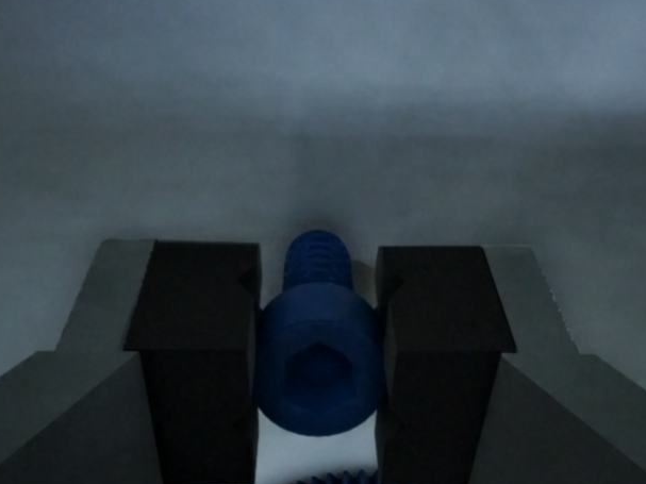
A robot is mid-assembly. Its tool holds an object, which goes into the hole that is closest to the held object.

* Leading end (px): (317, 260)
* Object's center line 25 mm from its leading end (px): (318, 365)
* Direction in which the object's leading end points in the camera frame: [-0.04, -0.41, 0.91]
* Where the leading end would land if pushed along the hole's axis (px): (318, 243)
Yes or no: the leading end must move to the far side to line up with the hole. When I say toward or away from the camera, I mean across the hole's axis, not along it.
Yes
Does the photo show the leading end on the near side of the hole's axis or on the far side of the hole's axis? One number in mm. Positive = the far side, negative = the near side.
-7
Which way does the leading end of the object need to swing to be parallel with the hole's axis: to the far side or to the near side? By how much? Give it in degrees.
Near side, 11.1 degrees
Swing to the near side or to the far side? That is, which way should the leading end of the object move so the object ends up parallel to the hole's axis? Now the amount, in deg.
Near side, 11.1 degrees
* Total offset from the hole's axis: 8 mm
